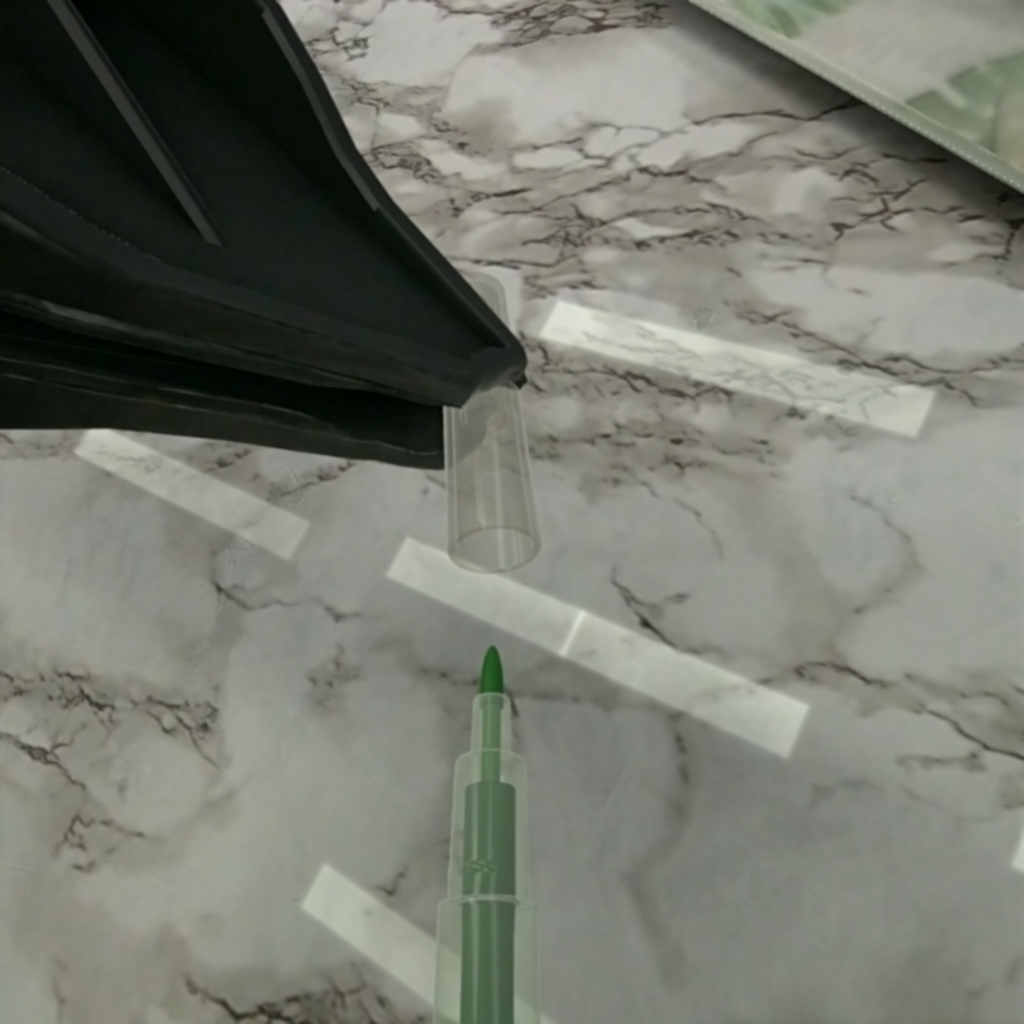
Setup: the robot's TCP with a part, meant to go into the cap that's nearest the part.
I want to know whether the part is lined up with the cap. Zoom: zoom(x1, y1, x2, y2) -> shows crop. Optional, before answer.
zoom(250, 460, 690, 900)
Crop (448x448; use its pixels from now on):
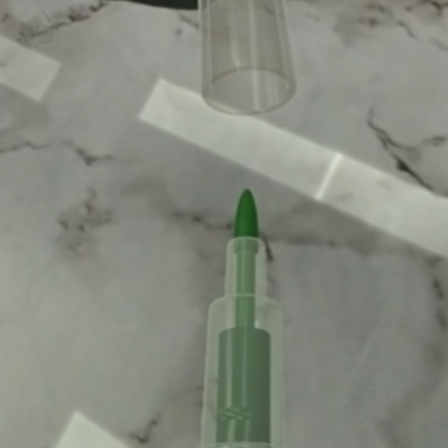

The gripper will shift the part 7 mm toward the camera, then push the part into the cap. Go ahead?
Not yet. Tilt the part's tail end 5° right, pivoting on its leading end. Then make that move, and push it straight in.

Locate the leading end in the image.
[247, 188]

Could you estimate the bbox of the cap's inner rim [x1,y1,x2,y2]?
[210, 70, 288, 111]

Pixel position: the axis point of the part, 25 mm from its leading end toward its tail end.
[243, 429]

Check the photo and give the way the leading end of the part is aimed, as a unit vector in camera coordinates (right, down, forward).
[0.00, -0.84, 0.54]

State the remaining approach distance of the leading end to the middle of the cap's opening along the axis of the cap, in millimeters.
8 mm

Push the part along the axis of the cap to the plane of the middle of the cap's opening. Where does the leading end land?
[241, 124]

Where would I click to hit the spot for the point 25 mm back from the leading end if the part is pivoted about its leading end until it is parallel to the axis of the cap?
[266, 427]
